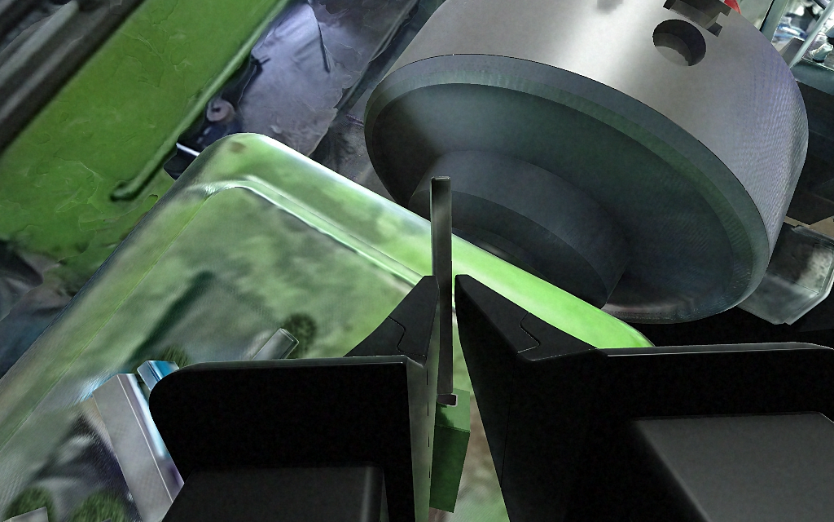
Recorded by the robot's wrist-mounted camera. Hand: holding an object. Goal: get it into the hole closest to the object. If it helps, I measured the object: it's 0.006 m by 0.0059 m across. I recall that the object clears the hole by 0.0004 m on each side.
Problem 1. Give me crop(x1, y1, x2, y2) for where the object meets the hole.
crop(400, 310, 530, 440)
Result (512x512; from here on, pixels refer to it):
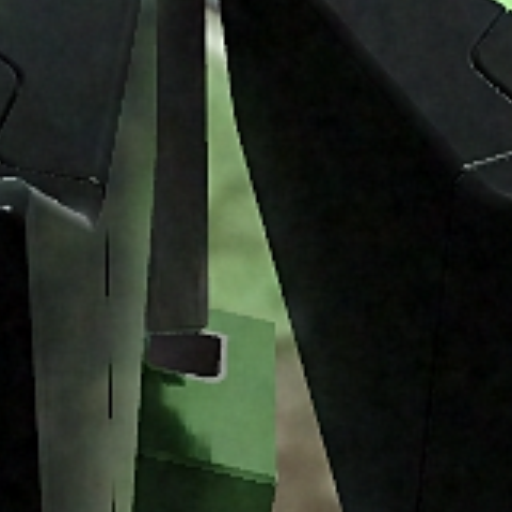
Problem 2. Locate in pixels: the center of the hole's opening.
(184, 350)
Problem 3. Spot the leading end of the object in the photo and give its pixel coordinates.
(173, 318)
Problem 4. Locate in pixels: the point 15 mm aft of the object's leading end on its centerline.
(171, 166)
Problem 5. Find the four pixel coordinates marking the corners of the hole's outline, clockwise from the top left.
(152, 322), (221, 337), (219, 380), (146, 364)
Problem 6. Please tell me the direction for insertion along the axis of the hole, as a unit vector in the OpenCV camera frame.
[-0.14, 0.96, 0.23]
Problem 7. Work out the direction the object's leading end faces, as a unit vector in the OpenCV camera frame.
[0.03, 0.97, 0.24]
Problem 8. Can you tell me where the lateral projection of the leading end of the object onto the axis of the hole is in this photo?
(194, 299)
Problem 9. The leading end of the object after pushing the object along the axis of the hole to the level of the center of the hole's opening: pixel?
(164, 371)
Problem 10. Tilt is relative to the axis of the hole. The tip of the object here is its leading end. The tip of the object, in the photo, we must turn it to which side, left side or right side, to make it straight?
left
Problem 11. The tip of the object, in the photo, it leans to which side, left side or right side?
right
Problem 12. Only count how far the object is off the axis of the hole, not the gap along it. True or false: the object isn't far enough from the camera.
True
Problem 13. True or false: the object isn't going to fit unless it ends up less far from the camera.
False
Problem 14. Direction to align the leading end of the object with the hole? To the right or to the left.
right
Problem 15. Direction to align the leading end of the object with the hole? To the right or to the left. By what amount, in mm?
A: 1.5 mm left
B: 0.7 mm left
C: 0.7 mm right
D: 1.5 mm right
D
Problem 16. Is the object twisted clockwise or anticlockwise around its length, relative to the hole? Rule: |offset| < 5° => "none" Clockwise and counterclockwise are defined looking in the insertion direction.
anticlockwise
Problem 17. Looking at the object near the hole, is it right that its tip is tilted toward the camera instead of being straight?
No
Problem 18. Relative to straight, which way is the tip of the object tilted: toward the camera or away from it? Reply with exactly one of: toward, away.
away
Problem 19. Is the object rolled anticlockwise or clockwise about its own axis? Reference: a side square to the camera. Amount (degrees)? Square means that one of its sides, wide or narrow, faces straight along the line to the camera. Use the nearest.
7.3° anticlockwise
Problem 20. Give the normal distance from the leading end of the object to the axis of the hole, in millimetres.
4.1
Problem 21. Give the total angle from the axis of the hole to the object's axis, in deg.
10.1
